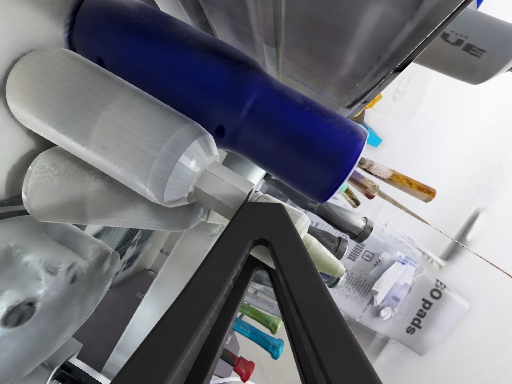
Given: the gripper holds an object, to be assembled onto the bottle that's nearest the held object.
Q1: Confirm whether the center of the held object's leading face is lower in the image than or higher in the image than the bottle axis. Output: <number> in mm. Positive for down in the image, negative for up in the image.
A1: 4.0
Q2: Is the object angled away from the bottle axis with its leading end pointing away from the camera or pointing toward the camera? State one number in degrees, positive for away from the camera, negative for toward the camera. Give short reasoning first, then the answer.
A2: If it were straight, the object would be seen about 88° from end-on
It's seen about 73° from end-on
Its rear end leans 88 - 73 = 15° toward the camera, so its leading end points away from the camera
So: 15
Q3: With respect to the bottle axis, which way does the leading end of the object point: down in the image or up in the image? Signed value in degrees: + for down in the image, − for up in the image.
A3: 2
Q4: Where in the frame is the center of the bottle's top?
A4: (244, 203)
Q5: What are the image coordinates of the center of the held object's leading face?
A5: (247, 217)
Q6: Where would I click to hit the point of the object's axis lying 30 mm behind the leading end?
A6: (319, 256)
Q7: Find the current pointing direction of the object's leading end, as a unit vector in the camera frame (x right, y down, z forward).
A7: [-0.85, -0.43, 0.31]
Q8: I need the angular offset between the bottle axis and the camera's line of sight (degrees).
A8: 85°
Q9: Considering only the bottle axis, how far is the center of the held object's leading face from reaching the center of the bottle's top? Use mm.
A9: 4.1 mm
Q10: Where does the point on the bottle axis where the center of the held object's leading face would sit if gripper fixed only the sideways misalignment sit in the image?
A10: (253, 208)
